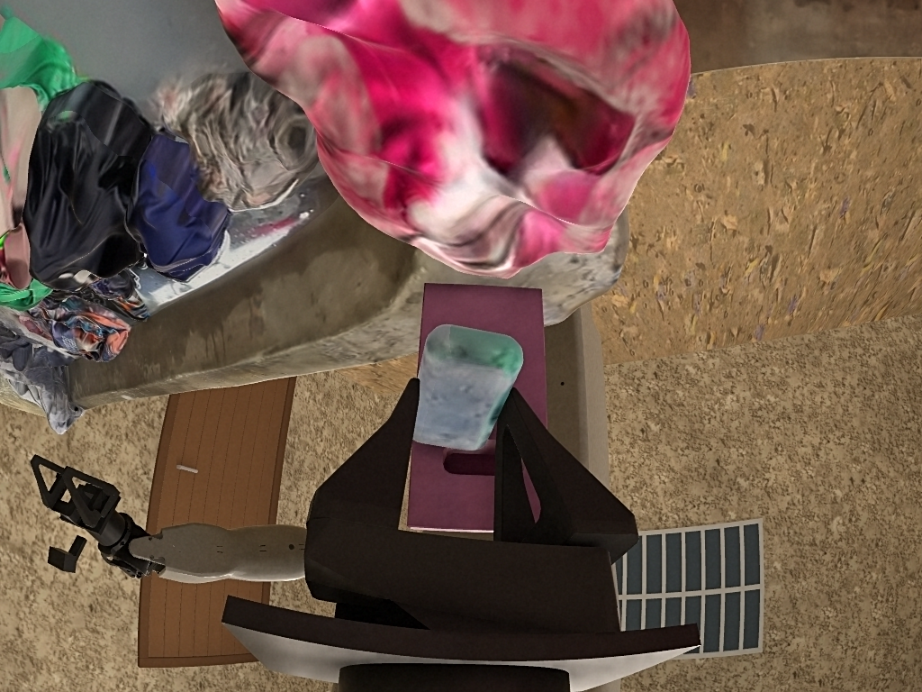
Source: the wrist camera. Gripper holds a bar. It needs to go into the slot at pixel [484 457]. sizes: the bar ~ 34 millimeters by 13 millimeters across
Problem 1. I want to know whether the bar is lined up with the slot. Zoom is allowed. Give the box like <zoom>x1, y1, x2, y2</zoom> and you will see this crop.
<zoom>370, 340, 610, 580</zoom>
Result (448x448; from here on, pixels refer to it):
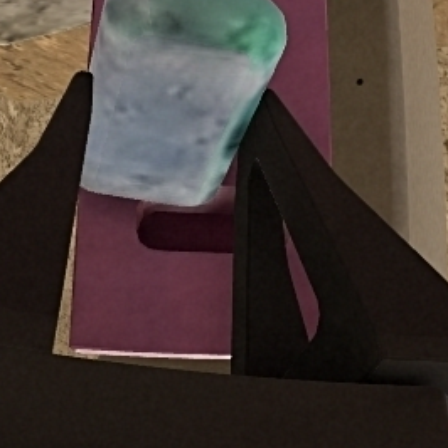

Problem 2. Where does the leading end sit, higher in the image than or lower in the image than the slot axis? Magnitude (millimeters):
5.4 mm higher

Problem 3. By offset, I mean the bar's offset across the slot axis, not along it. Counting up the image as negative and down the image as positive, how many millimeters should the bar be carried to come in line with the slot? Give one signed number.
+5.4 mm

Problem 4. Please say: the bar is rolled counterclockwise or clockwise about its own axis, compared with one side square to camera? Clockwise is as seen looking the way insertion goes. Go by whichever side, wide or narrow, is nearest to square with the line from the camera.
counterclockwise

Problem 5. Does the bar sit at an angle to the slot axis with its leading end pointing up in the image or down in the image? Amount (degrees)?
20° down

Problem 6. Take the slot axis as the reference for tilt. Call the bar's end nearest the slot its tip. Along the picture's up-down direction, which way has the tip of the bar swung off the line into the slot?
Downward

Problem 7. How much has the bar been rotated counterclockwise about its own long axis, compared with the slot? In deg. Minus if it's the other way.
-3

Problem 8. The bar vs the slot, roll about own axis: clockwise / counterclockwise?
clockwise

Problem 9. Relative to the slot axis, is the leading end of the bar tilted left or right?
left

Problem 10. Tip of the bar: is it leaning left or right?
Left.
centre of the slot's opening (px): (213, 218)
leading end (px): (139, 184)
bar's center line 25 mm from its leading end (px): (162, 119)
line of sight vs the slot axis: 12°
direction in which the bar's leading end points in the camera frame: [-0.21, 0.69, 0.69]

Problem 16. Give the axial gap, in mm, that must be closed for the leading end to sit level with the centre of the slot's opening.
Can't tell exactly when looking along the axis: about 5 to 27 mm. A look from the side would help.
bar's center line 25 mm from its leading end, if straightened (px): (141, 157)
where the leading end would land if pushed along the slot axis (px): (139, 196)
